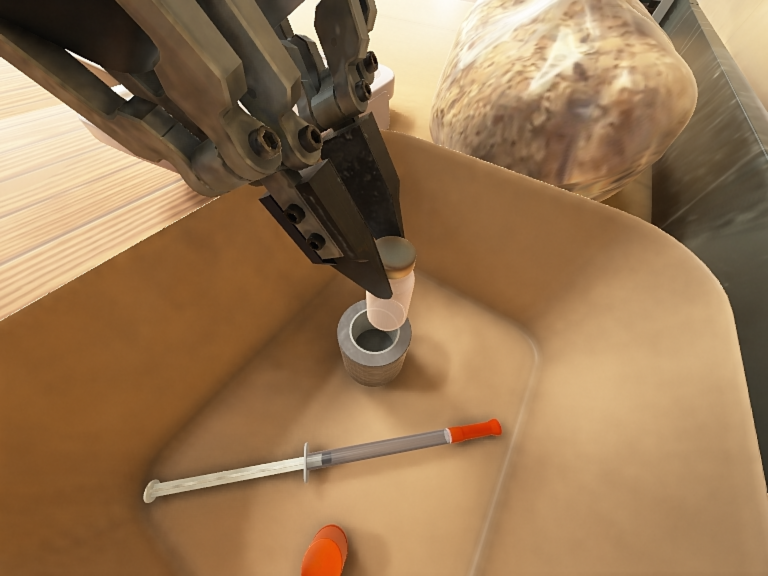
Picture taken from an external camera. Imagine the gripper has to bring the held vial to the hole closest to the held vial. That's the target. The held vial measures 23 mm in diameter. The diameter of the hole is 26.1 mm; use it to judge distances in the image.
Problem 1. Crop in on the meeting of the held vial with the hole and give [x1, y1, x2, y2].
[310, 250, 460, 400]
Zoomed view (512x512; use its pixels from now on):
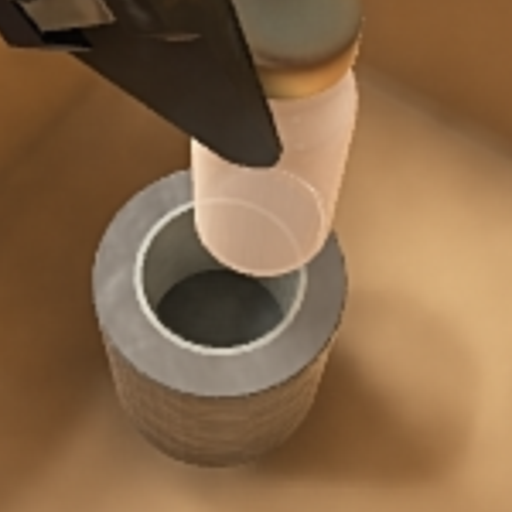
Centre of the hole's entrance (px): (220, 271)
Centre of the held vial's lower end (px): (262, 217)
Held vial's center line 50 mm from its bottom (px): (282, 15)
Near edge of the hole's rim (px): (213, 348)
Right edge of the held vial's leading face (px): (329, 223)
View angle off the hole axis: 25 deg
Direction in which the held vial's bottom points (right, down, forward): [-0.04, 0.58, 0.81]
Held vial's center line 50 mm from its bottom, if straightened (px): (286, 20)
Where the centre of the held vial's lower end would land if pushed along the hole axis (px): (261, 221)
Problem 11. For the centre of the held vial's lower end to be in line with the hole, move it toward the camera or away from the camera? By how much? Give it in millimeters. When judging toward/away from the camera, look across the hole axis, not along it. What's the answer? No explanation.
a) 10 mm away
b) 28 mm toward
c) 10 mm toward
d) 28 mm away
c
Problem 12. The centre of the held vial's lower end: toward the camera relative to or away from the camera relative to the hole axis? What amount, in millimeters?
Away, 10 mm
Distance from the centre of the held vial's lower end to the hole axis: 12 mm
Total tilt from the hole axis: 1 deg
